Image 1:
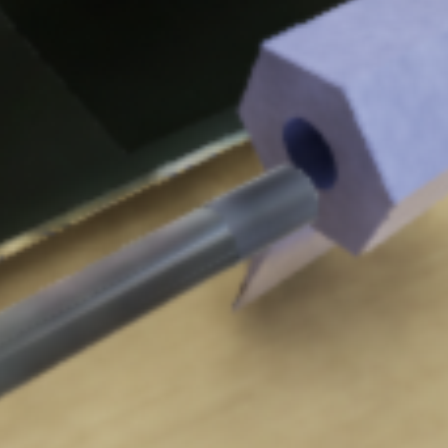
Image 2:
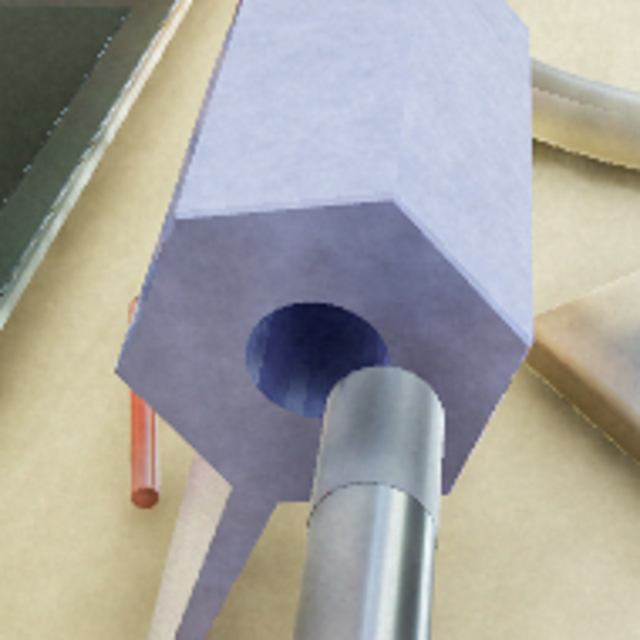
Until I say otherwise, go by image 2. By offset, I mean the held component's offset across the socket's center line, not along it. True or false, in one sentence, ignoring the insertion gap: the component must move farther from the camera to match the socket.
True, it must move farther from the camera.
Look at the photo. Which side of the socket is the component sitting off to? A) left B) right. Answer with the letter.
B
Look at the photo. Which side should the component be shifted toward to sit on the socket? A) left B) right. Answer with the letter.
A
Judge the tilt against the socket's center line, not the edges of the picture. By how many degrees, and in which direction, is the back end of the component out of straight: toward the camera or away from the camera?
6°, toward the camera
